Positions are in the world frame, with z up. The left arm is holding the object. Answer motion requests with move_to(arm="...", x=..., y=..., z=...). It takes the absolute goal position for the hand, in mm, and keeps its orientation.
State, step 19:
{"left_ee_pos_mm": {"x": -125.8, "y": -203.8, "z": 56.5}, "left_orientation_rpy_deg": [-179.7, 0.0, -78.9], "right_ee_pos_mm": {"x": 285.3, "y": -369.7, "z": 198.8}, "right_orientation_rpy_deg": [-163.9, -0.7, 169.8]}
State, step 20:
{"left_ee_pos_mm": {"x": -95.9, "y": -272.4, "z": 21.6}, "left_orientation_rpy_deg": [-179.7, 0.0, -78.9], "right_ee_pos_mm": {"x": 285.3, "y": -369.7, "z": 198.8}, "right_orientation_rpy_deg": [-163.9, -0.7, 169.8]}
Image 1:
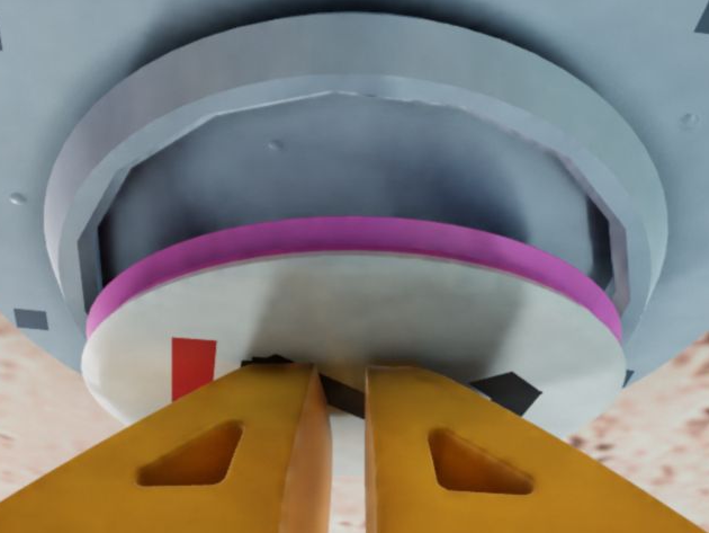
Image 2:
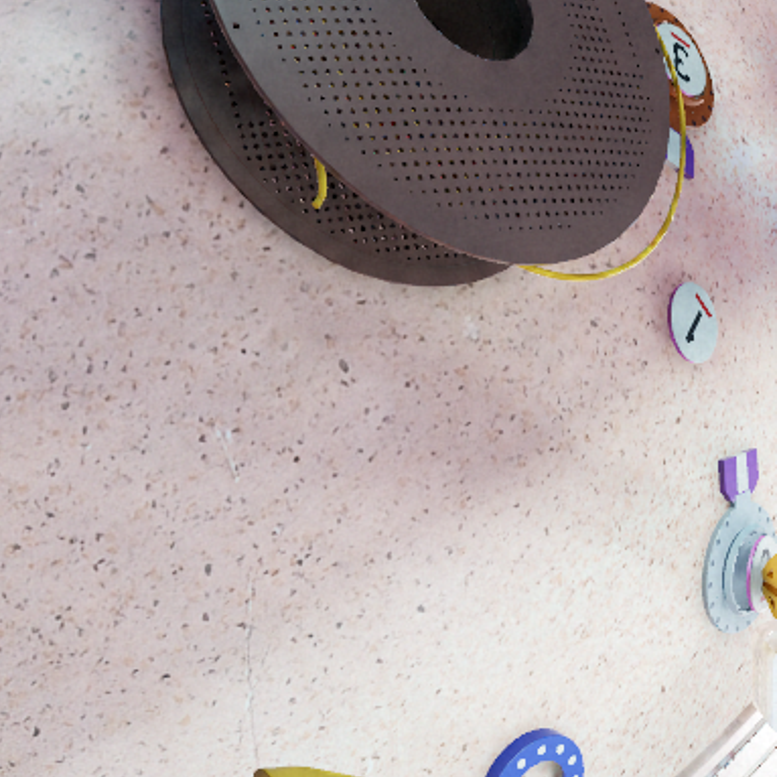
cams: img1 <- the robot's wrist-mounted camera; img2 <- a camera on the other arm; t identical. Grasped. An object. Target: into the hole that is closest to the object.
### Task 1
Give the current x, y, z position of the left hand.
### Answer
{"x": -95.9, "y": -272.4, "z": 21.6}
